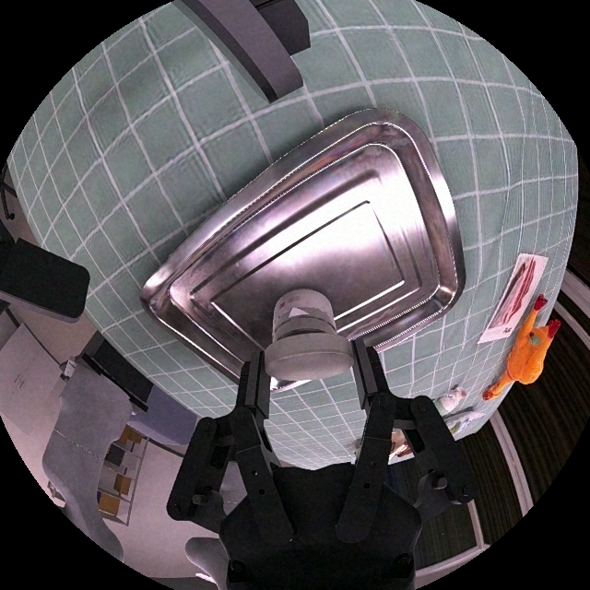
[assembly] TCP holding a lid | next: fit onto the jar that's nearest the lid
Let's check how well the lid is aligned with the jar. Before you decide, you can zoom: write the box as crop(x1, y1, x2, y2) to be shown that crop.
crop(240, 270, 400, 430)
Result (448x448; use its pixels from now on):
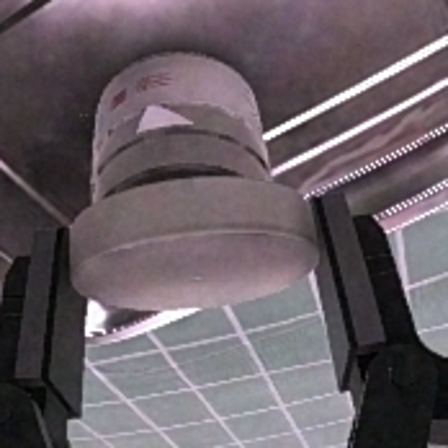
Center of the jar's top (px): (184, 230)
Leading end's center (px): (191, 230)
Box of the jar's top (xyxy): [91, 163, 275, 284]
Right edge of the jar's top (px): (277, 222)
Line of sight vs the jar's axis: 50°
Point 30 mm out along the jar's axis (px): (190, 334)
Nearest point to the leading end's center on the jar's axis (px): (186, 266)
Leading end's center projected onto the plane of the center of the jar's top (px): (189, 194)

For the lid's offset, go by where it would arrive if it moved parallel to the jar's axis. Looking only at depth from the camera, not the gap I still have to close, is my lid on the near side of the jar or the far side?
It's on the near side.

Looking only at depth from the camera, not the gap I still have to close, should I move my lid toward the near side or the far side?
Toward the far side.

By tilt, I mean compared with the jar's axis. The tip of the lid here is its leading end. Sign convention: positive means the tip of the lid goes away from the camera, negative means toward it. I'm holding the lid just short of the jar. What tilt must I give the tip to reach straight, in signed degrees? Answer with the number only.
19

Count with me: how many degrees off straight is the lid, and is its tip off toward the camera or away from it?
19 degrees, toward the camera.
